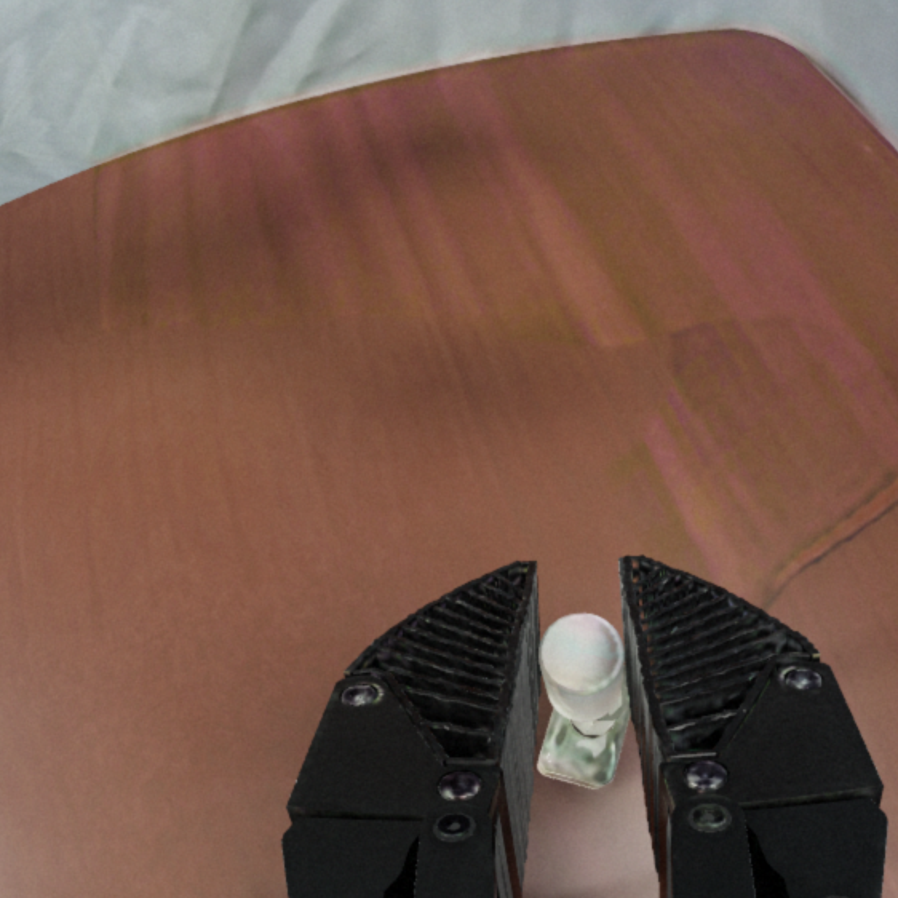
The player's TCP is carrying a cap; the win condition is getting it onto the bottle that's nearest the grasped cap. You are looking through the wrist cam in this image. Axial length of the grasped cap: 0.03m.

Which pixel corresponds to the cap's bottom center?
(583, 686)
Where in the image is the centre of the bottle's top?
(603, 697)
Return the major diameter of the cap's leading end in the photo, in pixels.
74 px
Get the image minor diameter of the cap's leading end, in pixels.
70 px
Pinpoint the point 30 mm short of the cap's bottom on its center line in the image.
(581, 652)
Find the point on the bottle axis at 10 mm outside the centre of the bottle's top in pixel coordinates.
(608, 689)
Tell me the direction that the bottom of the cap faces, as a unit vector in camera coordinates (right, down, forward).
[-0.04, 0.51, 0.86]
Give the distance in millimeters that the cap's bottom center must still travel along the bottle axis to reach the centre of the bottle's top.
Hard to tell when looking along the axis: probably 1 to 20 mm. A side view would settle it.
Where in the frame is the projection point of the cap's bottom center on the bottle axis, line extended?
(610, 686)
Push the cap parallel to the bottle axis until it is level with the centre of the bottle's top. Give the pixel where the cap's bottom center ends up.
(578, 697)
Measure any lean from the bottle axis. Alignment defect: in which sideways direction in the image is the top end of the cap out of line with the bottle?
Left
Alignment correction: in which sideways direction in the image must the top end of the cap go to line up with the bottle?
Right
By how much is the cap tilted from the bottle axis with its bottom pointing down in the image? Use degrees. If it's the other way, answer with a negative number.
1
